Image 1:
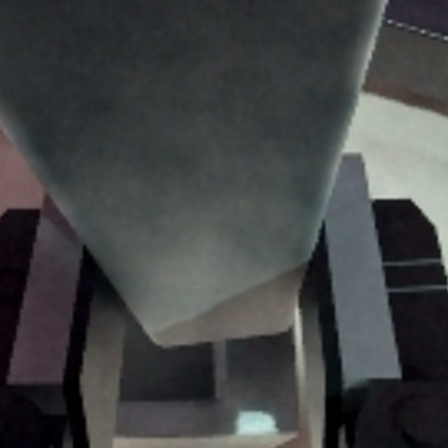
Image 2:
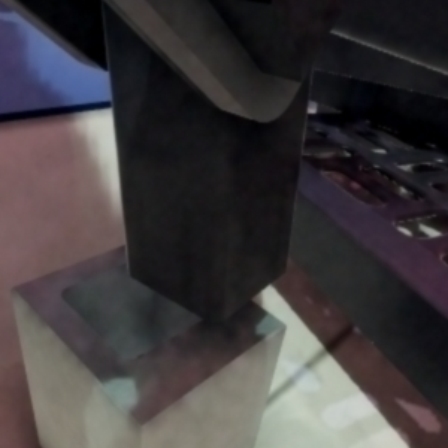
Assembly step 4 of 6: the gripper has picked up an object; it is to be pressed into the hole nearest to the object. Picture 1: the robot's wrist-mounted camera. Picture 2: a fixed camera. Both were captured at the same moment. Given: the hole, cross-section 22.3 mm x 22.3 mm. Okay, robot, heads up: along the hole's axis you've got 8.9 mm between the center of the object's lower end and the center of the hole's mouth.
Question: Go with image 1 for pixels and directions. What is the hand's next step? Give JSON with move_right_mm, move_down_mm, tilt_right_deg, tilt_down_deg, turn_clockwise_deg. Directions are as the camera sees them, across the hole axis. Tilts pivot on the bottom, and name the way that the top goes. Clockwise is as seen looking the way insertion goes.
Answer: {"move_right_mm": -9.0, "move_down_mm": 7.7, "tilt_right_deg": 5, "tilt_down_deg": -2, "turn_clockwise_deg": 5}
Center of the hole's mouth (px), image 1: x=153, y=329
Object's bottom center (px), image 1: x=214, y=269
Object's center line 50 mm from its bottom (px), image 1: x=202, y=192
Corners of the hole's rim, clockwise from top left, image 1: x=80, y=260, x=223, y=257, x=228, y=399, x=82, y=403
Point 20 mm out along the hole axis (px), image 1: x=155, y=307
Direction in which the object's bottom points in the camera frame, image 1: [0.06, 0.14, 0.99]
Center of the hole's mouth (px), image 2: x=143, y=299
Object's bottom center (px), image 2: x=209, y=271
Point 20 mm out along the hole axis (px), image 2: x=145, y=206
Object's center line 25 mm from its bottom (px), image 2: x=212, y=133
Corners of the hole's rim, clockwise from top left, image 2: x=55, y=292, x=153, y=251, x=226, y=305, x=128, y=363
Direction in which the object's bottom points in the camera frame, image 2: [-0.07, 0.84, 0.53]
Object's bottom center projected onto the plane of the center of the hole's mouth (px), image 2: x=204, y=308
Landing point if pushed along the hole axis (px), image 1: x=211, y=280
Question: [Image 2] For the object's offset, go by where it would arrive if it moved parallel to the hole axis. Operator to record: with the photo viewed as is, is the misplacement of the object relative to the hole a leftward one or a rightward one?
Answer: Rightward
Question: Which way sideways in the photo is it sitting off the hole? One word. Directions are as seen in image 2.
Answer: right
